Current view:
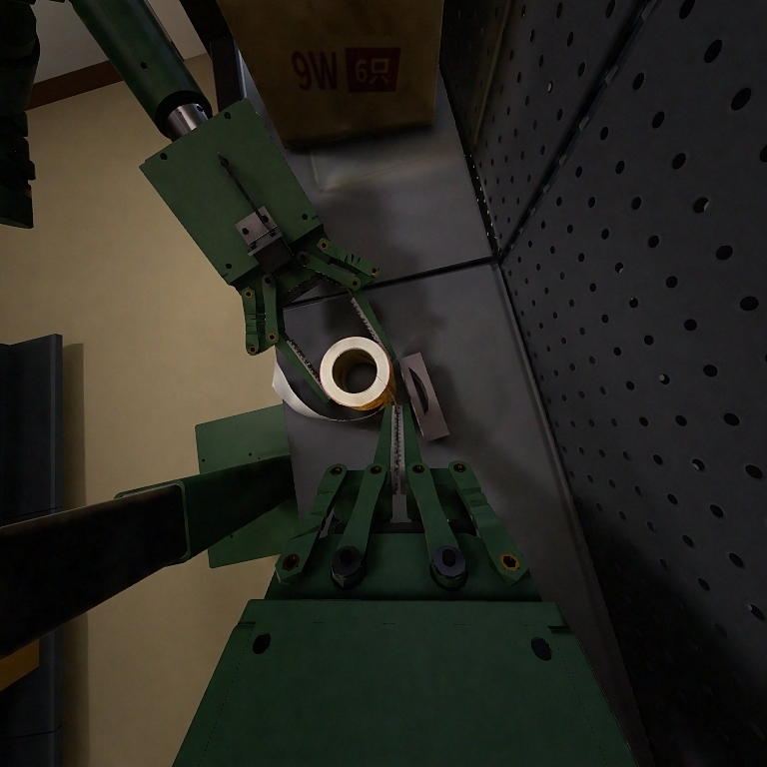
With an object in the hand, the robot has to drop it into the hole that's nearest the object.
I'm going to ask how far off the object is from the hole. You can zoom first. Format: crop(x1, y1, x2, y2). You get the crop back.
crop(320, 310, 480, 470)
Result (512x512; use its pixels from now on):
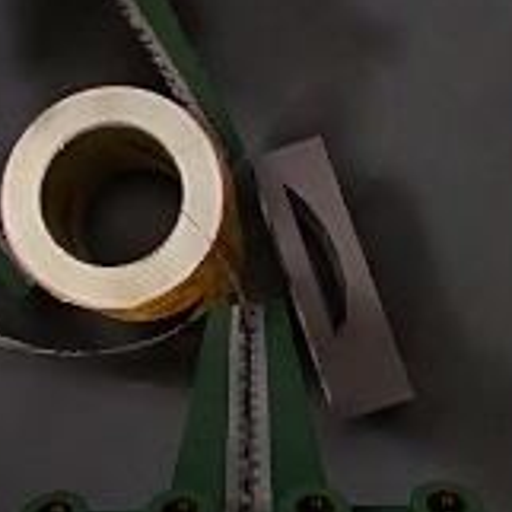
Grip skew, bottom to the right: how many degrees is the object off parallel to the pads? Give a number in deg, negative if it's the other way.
0.0
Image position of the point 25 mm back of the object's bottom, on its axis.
[231, 306]
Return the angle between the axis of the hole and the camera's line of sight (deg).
7.8 degrees
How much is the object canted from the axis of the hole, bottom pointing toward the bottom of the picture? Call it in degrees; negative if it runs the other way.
-4.4
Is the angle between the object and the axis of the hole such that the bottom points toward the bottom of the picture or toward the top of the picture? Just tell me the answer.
Up
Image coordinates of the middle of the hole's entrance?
[324, 258]
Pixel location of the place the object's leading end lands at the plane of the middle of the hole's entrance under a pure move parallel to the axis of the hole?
[238, 311]
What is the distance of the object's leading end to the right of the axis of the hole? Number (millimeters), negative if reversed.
-26.1
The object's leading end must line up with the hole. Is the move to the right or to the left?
Right
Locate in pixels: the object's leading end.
[234, 306]
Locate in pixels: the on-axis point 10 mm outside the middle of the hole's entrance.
[325, 253]
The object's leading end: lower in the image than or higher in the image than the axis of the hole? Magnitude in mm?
Lower, 15.8 mm
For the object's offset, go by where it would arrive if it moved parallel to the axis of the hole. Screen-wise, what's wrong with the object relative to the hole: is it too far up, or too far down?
It's too far down on the screen.
